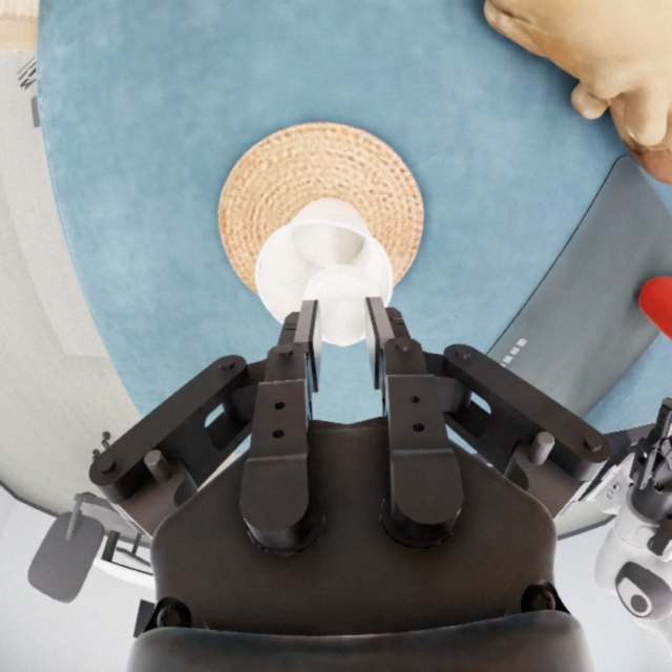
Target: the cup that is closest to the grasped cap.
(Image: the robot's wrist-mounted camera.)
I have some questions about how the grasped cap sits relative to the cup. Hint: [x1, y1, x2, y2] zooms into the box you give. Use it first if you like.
[240, 140, 530, 430]
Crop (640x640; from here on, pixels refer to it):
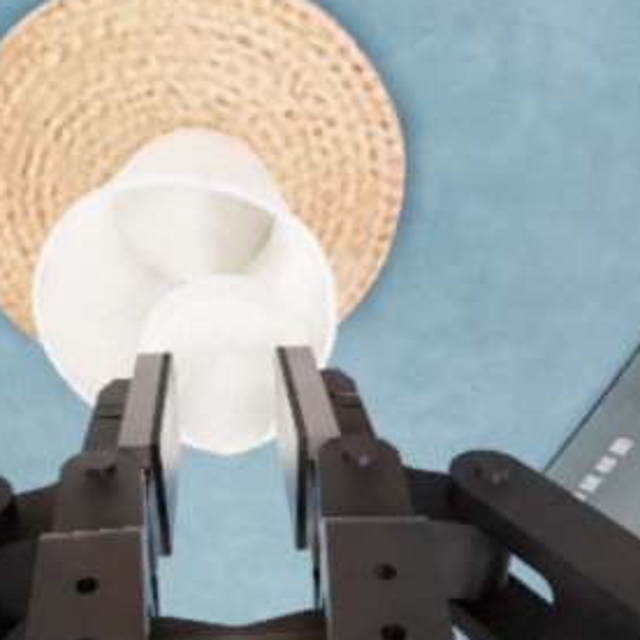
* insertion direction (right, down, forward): [0.00, -0.60, 0.80]
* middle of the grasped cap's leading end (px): x=224, y=354
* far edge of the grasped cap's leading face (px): x=221, y=427
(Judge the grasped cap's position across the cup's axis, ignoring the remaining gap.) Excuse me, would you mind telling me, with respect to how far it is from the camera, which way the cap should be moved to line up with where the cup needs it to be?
Nearer the camera
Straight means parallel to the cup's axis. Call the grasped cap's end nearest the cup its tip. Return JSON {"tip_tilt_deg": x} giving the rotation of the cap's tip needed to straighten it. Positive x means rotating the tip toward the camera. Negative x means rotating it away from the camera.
{"tip_tilt_deg": 7}
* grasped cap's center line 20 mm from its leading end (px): x=226, y=394
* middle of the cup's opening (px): x=182, y=321
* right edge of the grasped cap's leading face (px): x=308, y=356
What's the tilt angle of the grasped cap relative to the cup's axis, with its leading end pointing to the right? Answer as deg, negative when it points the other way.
0
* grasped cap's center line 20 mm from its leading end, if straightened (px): x=225, y=403
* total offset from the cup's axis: 10.5 mm
